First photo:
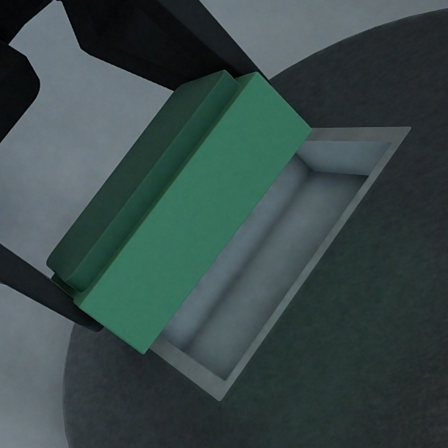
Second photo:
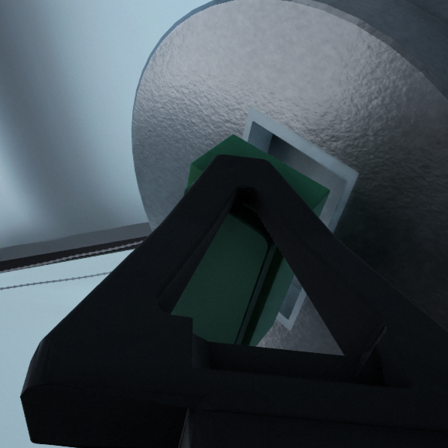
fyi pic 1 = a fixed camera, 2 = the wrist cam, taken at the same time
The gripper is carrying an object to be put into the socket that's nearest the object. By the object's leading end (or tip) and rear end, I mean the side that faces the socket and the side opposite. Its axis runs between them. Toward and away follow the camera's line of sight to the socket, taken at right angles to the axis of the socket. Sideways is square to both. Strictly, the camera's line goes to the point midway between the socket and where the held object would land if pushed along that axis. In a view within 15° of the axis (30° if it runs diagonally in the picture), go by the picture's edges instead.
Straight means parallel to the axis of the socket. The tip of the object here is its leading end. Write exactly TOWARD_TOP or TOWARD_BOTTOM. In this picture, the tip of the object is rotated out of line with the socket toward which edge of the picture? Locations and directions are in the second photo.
TOWARD_TOP
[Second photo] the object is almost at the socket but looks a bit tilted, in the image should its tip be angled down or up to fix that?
its tip should be angled down.
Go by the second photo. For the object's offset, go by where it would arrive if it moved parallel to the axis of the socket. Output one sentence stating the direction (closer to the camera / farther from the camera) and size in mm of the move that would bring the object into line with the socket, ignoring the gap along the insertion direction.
Move it 8.3 mm farther from the camera.
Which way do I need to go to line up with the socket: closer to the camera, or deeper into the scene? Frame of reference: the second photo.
Deeper into the scene.
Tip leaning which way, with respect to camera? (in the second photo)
Away from the camera.
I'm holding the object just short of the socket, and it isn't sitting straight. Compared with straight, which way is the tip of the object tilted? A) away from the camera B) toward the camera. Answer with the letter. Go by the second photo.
A
